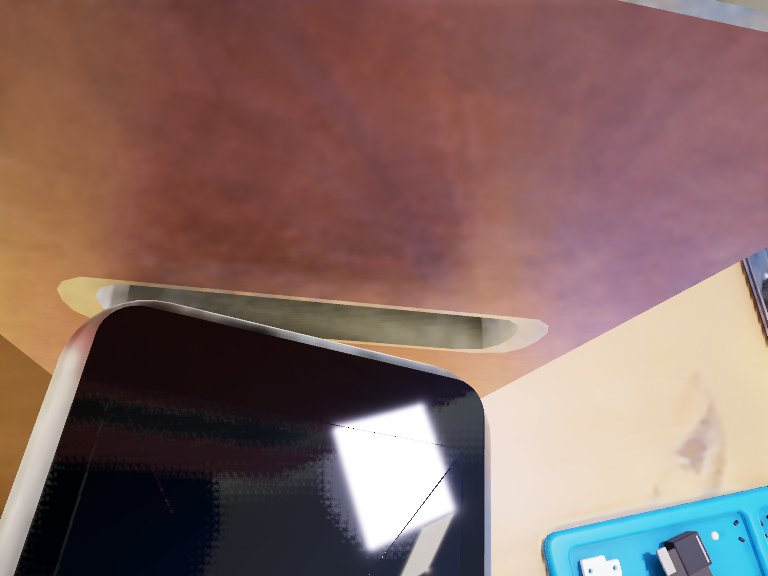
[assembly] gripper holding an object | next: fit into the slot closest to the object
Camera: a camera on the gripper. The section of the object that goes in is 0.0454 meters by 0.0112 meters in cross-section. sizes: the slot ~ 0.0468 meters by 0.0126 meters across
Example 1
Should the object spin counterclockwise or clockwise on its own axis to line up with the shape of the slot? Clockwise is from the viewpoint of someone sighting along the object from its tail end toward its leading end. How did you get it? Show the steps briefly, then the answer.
Across its leading end, its midline runs from (120,297) to (455,376)
Matched to the slot, that would run from (123,311) to (468,366)
So it's rolled about 11° clockwise
So: Counterclockwise
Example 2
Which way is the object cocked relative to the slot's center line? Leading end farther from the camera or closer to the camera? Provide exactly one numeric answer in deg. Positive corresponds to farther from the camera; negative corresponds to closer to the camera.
+5
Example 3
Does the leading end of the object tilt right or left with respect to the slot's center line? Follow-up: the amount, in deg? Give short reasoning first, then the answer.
Leading end at (304,340)
20 mm back along its center line: (273,534)
If it were straight, that would be at (290,536)
The difference has a component of 16.0 px left
At about 10.47 px/mm, that's 16.0 / 10.47 = 1.5 mm
Its tail end leans asin(1.5 / 20) = 4° that way, so its leading end points right
So: Right, 4°
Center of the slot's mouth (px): (318,321)
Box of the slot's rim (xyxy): [98, 285, 518, 349]
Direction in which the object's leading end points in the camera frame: [0.08, -0.88, 0.47]
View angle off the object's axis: 68°
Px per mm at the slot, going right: 8.8
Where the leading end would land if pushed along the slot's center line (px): (305,319)
